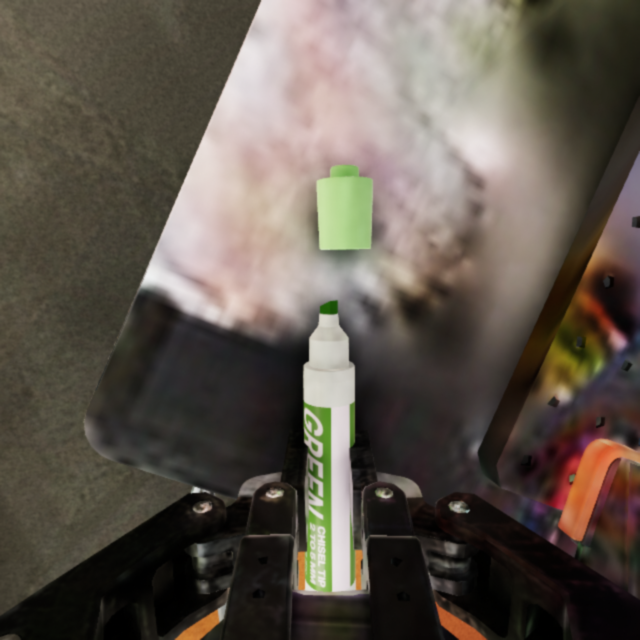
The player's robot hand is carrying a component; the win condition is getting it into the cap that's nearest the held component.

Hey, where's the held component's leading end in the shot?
[329, 300]

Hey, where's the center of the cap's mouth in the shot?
[345, 249]

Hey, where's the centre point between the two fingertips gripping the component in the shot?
[329, 454]

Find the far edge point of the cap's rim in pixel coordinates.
[345, 249]

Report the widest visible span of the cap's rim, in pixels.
40 px

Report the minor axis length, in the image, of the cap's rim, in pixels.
0 px

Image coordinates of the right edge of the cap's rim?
[365, 248]

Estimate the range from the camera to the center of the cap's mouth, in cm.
16.2 cm

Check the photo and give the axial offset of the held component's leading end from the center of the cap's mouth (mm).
16.3 mm

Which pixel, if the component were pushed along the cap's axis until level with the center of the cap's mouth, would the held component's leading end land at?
[329, 249]

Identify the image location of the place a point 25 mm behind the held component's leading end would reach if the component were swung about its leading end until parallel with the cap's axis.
[331, 375]

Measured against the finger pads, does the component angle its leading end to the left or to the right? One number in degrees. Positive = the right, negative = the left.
-0.2

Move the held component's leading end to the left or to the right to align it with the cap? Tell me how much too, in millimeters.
right, 5.3 mm

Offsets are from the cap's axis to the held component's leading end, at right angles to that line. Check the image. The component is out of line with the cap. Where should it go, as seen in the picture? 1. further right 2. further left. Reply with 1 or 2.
1

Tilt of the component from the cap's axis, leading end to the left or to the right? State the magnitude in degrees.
right, 0.5°

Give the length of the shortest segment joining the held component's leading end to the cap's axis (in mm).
9.6 mm
